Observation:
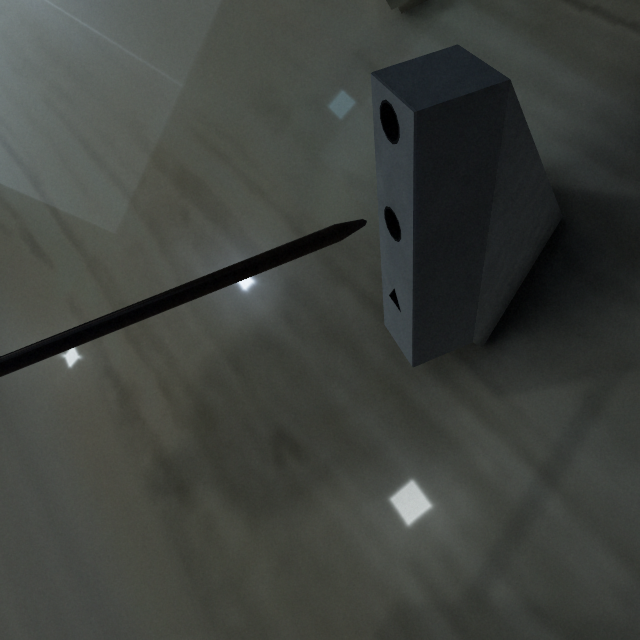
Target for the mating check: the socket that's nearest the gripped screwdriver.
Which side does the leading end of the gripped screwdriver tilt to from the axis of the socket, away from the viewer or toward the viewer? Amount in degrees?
toward, 3 degrees
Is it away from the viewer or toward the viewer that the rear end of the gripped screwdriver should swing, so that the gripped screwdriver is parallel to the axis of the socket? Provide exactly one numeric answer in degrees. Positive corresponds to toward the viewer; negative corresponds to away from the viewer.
3
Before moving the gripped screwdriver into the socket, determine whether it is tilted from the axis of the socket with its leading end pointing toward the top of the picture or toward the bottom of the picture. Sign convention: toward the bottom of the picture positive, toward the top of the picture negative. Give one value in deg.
-1
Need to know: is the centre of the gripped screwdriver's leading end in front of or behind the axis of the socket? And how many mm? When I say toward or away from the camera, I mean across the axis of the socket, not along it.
behind, 0.5 mm
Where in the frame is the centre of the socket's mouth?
(392, 224)
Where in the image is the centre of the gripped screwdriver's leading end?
(367, 220)
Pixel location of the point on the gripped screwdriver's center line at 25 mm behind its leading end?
(284, 253)
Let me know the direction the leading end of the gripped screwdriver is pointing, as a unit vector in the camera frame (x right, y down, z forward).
[0.92, -0.38, 0.10]
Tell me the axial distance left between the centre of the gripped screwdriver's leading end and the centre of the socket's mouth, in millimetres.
6.5 mm
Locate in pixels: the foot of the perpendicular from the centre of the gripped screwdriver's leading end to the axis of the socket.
(371, 231)
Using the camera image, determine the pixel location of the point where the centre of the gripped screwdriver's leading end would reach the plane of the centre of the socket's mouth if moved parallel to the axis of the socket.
(388, 213)
